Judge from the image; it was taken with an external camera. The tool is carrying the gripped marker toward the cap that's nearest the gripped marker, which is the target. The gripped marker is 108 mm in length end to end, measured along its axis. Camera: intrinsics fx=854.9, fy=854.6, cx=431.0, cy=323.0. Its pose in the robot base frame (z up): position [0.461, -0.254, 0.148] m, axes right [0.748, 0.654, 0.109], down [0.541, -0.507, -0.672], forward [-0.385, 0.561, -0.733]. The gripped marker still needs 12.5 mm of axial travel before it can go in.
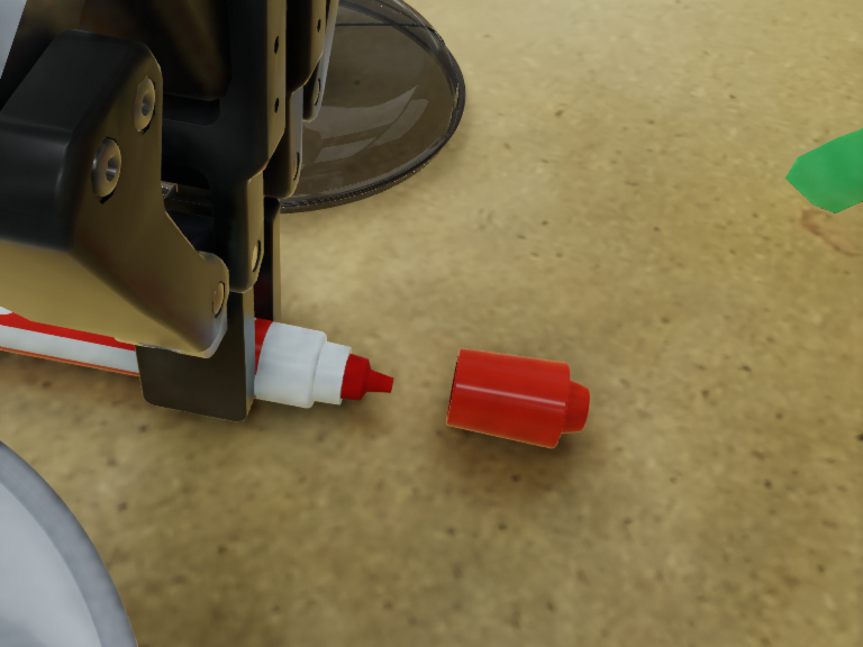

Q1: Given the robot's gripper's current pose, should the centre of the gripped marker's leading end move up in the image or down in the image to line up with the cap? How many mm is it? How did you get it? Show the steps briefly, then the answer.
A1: Leading end at (392,385), cap at (452,386)
Gap along the axis ≈ 12.5 mm
Pushed straight in, it lands at (450,395)
Its miss has a component of 9.7 px down in the image
Scale that way ≈ 4.8 px/mm
Offset = 9.7 / 4.8 = 2.0 mm
So: up, 2.0 mm
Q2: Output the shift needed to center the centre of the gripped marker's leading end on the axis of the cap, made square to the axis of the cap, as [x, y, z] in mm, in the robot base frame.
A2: [-0.3, 0.5, 2.6]
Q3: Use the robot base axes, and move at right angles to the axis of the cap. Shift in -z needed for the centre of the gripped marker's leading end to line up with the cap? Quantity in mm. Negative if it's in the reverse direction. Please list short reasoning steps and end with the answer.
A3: Move down in the image ≈ -2.0 mm, along [0.43, -0.65, -0.62]
Move away from the camera ≈ -1.7 mm, along [-0.35, 0.52, -0.78]
z: -2.0 × -0.62 + -1.7 × -0.78 = 2.6 mm
So: -2.6
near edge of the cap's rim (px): (453,386)
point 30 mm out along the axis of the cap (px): (311,360)
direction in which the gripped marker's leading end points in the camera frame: [0.98, 0.19, 0.00]
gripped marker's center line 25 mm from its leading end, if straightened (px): (275,364)
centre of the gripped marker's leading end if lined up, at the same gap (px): (393,375)
